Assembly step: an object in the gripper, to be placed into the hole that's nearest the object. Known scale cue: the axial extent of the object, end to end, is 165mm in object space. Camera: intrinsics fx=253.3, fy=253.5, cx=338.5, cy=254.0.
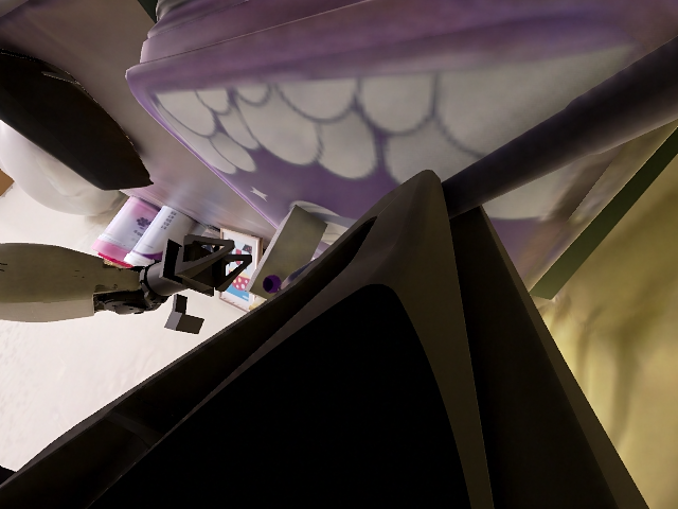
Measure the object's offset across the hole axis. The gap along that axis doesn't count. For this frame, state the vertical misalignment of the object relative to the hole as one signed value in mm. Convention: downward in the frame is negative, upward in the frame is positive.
-2.7 mm
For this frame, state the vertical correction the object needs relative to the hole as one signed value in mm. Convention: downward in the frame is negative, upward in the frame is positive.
+2.7 mm
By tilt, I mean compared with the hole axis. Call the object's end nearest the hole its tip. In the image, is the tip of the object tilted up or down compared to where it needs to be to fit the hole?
down
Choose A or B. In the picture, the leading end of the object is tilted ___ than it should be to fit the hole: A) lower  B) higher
A
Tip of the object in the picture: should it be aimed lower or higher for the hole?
higher
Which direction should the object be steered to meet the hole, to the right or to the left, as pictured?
It should be steered to the left.
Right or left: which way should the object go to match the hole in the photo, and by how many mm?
Left, 2.8 mm
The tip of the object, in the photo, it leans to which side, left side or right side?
left
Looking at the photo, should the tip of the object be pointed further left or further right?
It should be pointed further right.
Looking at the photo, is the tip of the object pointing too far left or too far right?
It's pointing too far left.
